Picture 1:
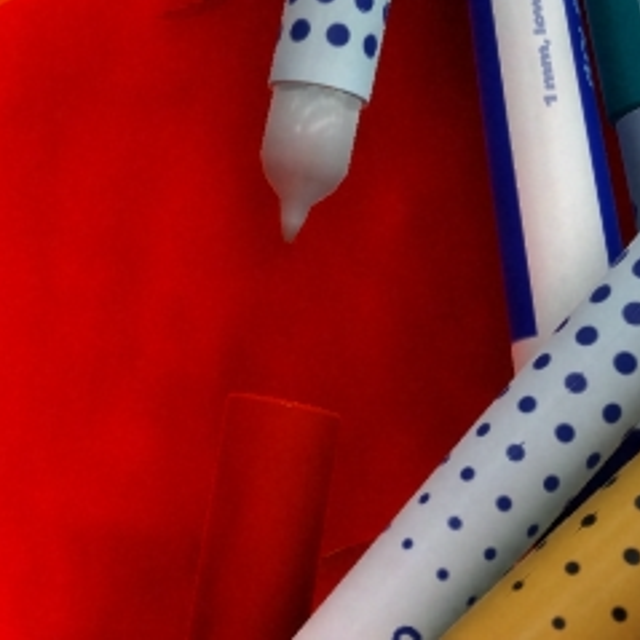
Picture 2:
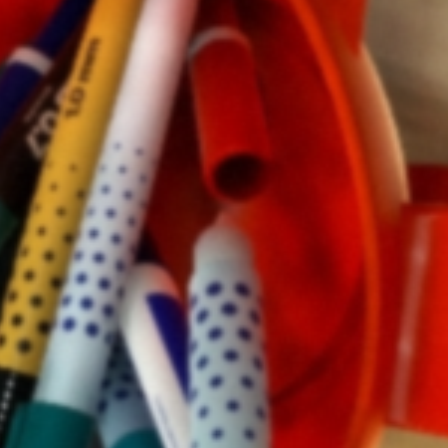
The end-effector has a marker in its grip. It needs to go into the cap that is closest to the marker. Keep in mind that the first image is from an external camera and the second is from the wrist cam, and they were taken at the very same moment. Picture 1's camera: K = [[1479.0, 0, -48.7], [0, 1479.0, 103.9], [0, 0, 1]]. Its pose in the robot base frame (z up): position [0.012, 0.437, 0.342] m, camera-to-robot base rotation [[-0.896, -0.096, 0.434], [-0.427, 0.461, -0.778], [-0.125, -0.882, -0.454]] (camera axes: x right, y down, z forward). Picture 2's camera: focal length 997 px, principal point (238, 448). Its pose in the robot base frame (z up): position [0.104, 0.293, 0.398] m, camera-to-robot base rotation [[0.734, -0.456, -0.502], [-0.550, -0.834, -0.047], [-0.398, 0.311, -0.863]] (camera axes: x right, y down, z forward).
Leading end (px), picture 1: (287, 241)
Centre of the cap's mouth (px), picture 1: (283, 404)
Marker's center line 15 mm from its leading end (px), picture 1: (317, 95)
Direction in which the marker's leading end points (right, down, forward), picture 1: [-0.24, 0.96, -0.16]
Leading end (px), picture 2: (223, 213)
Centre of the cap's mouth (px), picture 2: (241, 176)
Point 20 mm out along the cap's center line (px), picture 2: (256, 263)
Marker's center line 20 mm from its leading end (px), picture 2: (226, 312)
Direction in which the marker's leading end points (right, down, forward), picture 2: [-0.03, -0.81, 0.59]
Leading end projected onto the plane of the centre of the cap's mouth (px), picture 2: (213, 148)
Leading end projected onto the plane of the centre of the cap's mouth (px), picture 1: (262, 394)
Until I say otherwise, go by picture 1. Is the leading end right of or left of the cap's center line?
Left
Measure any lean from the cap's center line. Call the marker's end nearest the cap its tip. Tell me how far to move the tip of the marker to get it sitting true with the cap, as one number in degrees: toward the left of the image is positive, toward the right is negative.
-2°
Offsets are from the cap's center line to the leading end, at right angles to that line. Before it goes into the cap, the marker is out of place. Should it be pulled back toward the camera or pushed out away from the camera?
Pushed out
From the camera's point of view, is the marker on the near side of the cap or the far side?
The near side.
